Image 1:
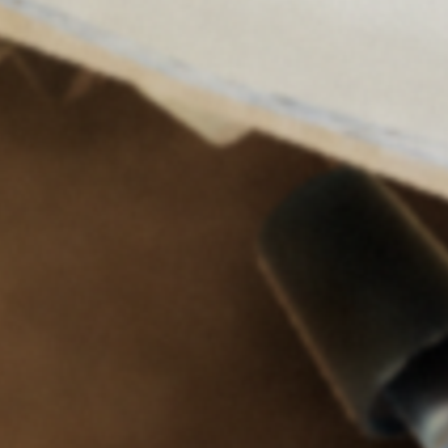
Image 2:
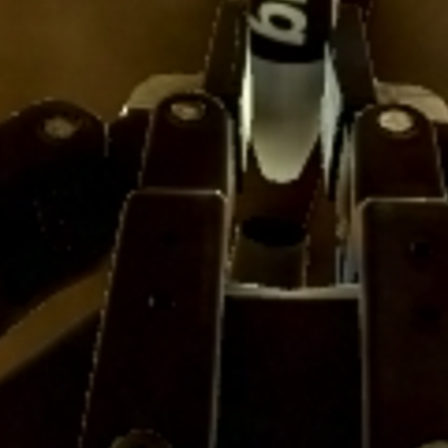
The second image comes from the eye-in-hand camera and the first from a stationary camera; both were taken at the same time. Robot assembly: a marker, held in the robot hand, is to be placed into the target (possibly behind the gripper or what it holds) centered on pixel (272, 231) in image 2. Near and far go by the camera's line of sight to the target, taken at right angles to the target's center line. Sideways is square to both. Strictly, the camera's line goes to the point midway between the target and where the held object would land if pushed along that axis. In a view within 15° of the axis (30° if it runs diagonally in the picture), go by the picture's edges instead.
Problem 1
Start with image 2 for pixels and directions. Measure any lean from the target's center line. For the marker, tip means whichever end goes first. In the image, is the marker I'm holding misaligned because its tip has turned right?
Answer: Yes
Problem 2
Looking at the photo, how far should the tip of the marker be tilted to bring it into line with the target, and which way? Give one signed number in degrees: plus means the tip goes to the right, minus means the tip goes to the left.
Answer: -4°
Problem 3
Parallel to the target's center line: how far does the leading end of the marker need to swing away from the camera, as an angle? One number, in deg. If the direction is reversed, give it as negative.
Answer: -12
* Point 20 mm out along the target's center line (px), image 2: [284, 145]
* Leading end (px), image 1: [244, 121]
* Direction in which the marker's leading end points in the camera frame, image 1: [0.56, 0.80, -0.21]
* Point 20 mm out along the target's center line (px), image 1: [218, 86]
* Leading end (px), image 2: [281, 171]
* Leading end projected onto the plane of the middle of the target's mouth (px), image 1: [315, 217]
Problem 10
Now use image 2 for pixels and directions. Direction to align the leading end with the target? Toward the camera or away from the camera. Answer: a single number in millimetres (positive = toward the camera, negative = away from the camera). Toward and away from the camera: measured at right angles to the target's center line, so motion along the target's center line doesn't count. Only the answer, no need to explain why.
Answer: -0.2
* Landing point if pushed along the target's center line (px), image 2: [272, 232]
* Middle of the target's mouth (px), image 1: [316, 217]
